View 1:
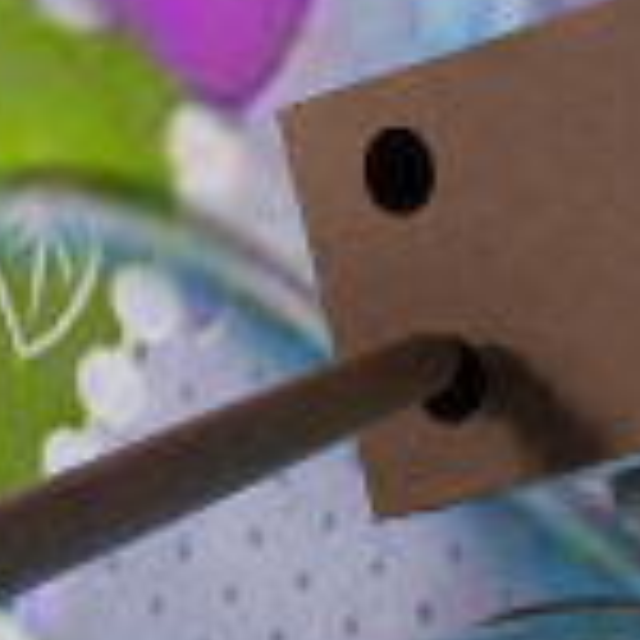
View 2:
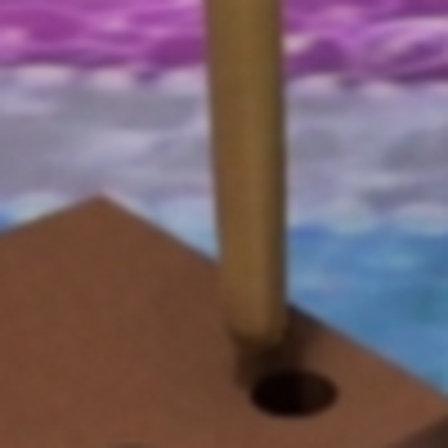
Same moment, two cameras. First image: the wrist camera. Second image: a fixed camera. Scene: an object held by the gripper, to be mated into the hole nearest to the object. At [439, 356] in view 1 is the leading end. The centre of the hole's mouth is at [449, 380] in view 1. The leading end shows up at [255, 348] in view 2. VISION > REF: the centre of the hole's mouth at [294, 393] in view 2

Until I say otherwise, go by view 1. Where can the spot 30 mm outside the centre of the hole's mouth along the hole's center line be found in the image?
[185, 426]
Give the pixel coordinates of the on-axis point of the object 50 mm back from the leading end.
[108, 503]
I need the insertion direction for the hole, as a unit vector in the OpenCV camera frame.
[0.60, -0.13, 0.79]
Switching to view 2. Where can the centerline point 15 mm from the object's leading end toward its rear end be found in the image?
[249, 159]
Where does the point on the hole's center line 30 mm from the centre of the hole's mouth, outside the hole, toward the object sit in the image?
[291, 41]
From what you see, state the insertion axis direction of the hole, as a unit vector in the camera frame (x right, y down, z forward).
[-0.08, 0.87, 0.48]
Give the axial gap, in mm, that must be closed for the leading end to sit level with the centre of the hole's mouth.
3.7 mm
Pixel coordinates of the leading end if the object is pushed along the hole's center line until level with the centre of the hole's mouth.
[256, 388]
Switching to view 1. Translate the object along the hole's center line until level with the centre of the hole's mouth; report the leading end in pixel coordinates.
[470, 351]
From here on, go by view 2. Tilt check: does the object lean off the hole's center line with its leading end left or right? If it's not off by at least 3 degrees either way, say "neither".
neither
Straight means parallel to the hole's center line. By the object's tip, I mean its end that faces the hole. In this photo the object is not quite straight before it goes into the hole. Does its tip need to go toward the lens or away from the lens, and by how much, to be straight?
Away from the lens, 13°
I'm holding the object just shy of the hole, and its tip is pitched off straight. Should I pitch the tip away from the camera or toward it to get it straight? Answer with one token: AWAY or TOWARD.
AWAY
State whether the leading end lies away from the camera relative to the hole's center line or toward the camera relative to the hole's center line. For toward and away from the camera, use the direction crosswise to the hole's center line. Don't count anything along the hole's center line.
Away
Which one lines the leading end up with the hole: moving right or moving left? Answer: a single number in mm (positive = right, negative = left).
2.9
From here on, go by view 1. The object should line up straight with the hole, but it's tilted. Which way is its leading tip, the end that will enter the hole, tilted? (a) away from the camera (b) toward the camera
a
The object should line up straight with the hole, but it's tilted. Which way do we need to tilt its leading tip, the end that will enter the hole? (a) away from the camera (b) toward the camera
b
